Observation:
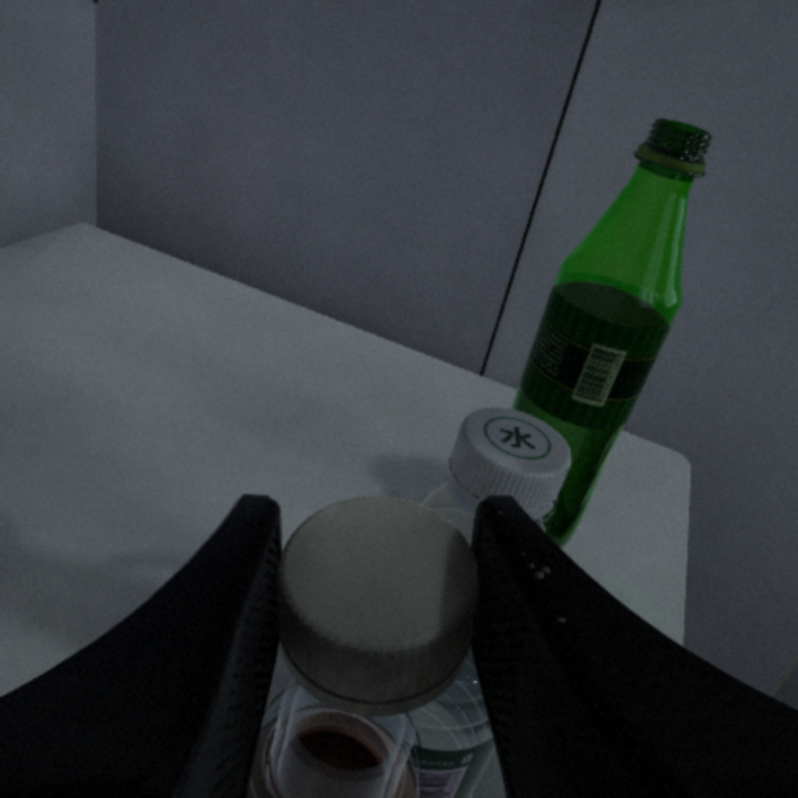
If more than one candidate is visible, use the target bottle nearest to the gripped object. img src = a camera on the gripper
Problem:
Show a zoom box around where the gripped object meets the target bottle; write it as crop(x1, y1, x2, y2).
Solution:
crop(210, 430, 570, 790)
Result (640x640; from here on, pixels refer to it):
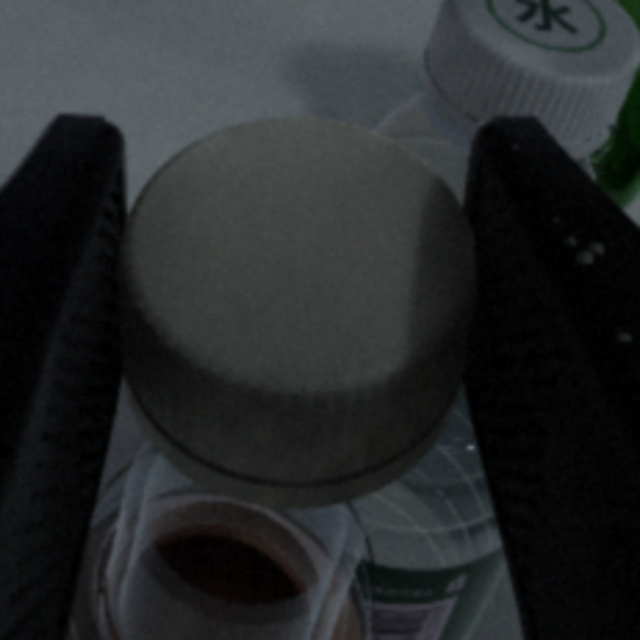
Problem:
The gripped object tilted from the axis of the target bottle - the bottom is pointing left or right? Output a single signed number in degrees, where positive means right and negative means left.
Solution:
8
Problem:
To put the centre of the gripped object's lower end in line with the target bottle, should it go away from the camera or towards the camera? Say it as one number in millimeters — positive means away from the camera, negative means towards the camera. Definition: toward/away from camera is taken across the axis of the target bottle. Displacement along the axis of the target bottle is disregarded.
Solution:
0
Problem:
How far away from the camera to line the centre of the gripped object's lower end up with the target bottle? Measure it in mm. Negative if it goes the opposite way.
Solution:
0
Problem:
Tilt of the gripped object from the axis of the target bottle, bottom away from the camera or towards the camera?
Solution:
away
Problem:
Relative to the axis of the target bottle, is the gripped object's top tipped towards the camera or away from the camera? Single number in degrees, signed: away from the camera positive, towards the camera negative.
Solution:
-6
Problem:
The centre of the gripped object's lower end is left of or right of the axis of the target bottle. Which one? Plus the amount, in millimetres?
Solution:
0 mm
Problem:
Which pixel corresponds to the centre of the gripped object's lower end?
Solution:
(293, 349)
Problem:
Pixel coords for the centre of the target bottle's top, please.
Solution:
(247, 504)
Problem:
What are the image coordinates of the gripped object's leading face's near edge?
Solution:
(251, 504)
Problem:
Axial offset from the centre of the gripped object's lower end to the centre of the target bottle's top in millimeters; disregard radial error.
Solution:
24 mm
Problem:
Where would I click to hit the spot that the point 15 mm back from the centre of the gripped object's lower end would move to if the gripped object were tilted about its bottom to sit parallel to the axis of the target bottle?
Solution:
(327, 235)
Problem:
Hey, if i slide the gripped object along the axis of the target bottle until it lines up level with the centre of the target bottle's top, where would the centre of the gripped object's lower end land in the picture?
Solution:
(248, 502)
